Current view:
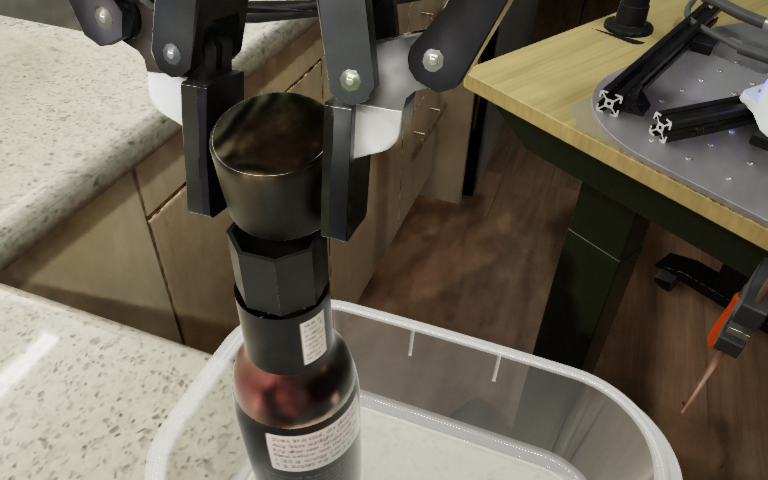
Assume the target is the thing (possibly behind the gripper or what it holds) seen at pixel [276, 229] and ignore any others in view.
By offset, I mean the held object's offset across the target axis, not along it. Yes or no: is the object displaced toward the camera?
No
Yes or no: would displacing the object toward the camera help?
Yes
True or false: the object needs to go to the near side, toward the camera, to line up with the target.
True
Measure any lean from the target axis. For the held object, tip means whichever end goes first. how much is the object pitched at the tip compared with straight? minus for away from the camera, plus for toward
-10°
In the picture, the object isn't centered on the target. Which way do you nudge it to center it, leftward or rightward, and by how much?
Leftward, 4.0 mm
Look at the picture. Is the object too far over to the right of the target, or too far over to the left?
right
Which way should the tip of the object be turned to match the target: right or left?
Left
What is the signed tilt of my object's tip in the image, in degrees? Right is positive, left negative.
5°
